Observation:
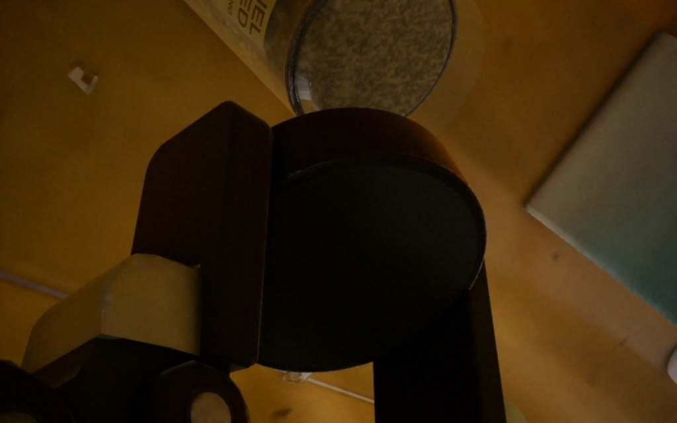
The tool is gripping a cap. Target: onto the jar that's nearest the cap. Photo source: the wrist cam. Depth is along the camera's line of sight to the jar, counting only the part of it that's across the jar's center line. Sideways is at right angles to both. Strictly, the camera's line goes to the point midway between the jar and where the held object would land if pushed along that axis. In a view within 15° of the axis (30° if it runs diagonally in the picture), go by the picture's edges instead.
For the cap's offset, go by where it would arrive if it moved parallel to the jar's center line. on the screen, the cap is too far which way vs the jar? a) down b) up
a

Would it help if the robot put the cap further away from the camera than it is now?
Yes

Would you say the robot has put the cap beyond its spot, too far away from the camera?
No

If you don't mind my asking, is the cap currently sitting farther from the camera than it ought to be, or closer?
closer

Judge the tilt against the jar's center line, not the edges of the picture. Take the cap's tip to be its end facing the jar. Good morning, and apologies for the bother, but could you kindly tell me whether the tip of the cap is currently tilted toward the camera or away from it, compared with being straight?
Away

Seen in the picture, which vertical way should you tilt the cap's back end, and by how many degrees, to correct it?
Up, 12°

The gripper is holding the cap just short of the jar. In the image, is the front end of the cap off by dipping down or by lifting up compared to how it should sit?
up

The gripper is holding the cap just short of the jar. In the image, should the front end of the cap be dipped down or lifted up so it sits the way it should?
down
